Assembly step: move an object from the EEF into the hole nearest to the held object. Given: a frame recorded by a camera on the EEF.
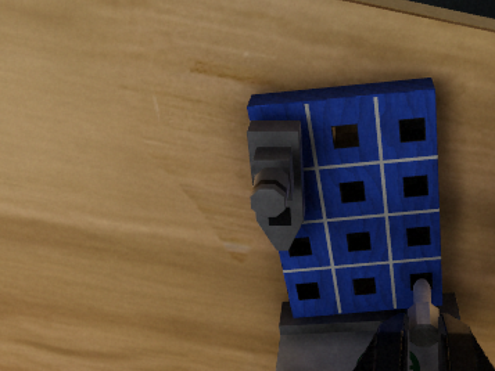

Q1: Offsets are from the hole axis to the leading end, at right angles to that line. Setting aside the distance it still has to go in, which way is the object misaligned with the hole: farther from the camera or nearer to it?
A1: Nearer
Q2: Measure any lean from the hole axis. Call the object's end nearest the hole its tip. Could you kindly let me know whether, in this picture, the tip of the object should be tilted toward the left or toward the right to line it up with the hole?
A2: The tip should be tilted toward the left.
